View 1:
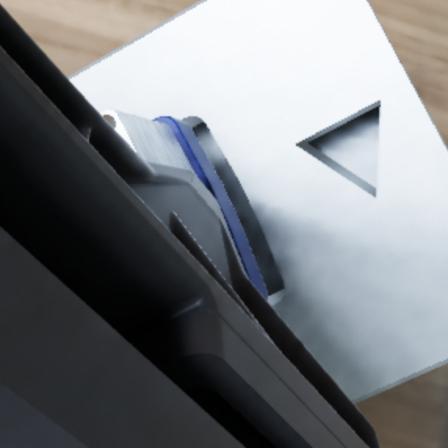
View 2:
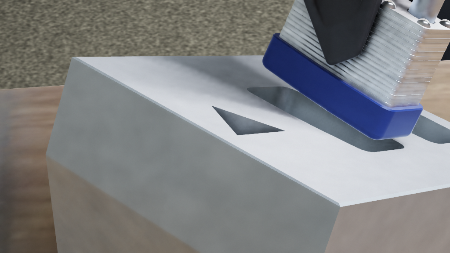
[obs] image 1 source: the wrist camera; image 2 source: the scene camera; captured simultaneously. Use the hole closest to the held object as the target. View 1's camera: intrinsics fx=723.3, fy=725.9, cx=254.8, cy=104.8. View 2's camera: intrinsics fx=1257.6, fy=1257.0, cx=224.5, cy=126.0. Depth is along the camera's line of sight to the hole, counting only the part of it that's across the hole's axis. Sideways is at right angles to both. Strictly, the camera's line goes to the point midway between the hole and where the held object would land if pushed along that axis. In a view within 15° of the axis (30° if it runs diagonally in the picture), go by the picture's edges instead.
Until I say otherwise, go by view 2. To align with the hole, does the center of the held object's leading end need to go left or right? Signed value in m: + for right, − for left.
-0.0010
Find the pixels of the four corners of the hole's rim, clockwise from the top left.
(239,87), (288,85), (411,147), (365,153)
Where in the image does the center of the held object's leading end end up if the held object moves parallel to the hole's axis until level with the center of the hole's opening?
(327,117)
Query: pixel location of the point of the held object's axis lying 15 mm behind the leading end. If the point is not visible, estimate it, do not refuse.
(352,60)
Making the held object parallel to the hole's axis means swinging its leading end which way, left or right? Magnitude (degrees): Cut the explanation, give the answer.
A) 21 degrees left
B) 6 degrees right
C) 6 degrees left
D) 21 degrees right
B
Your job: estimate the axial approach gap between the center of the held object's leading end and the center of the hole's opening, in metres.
0.0059 m
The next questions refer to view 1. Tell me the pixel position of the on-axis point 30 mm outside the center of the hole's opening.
(160,240)
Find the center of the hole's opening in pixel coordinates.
(201,223)
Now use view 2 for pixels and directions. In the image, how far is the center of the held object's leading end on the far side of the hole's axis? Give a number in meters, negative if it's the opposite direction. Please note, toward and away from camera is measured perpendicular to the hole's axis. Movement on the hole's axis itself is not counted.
+0.0014
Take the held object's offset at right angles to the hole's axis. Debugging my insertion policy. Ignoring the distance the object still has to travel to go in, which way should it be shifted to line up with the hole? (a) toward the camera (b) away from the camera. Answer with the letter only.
a
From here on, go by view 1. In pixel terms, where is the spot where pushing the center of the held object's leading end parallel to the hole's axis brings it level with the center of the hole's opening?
(195,225)
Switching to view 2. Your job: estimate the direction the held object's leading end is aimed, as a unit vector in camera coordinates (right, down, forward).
[-0.38, 0.86, 0.34]
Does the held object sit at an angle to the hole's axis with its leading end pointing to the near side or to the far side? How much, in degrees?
far side, 3 degrees
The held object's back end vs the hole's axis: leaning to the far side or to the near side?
near side
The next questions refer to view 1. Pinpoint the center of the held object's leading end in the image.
(188,228)
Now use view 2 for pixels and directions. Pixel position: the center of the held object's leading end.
(333,101)
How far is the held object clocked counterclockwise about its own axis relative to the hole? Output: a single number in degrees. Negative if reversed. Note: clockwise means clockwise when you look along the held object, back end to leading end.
+1
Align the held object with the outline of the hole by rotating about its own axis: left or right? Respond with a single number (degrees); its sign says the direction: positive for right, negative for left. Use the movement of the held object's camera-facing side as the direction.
-1
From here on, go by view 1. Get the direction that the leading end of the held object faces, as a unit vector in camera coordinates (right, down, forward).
[0.28, 0.14, 0.95]
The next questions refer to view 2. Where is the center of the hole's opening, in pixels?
(324,117)
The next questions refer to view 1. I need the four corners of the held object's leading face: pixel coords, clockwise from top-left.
(105,162), (191,113), (279,301), (185,348)
